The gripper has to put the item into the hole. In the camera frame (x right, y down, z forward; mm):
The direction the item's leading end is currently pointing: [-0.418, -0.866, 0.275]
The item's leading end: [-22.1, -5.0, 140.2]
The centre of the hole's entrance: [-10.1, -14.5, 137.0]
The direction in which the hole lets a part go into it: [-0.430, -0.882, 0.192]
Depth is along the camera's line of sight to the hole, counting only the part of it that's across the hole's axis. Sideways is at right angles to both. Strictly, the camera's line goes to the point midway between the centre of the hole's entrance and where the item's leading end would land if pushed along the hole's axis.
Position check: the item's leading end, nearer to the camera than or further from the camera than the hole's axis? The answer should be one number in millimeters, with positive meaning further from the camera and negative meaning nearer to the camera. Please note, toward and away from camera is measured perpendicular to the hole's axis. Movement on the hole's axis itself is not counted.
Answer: 5
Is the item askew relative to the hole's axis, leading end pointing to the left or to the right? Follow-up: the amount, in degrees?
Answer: 1° right
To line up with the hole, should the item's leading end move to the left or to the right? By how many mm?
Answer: 15 mm right
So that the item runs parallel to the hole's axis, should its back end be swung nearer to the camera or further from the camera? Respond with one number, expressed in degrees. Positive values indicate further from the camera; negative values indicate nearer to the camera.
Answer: 5
